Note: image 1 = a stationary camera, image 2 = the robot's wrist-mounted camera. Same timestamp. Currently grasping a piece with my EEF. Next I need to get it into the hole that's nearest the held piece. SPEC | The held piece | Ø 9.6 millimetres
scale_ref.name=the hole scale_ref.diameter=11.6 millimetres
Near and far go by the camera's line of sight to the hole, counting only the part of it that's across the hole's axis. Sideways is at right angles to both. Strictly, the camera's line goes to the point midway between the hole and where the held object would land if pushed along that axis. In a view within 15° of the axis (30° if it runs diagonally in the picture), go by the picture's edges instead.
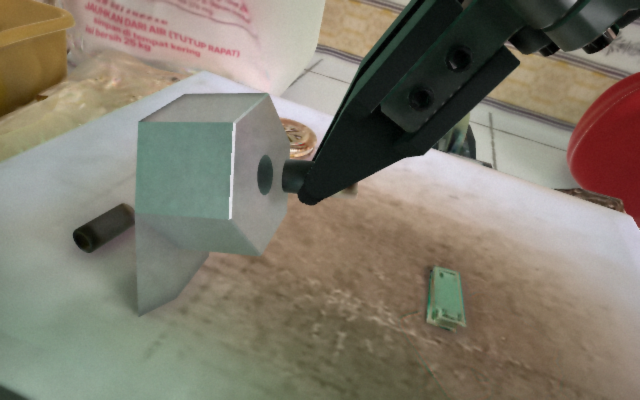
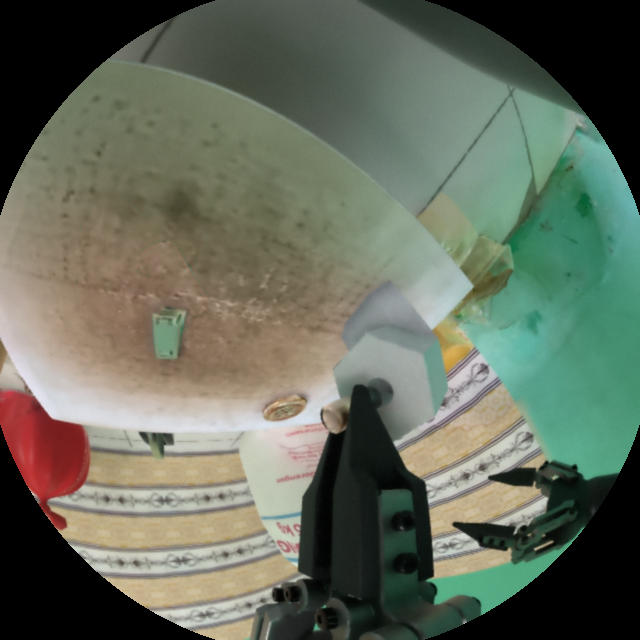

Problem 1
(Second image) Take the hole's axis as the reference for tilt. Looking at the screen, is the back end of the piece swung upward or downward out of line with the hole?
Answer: upward
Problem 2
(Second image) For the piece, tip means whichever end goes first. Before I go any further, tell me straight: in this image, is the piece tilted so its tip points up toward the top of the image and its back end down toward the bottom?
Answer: No
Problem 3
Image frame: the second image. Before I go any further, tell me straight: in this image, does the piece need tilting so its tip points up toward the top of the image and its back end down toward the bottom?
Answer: Yes
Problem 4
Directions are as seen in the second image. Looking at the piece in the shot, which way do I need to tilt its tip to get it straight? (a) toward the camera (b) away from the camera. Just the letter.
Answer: b
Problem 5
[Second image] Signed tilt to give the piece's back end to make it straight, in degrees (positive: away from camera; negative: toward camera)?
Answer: -7°
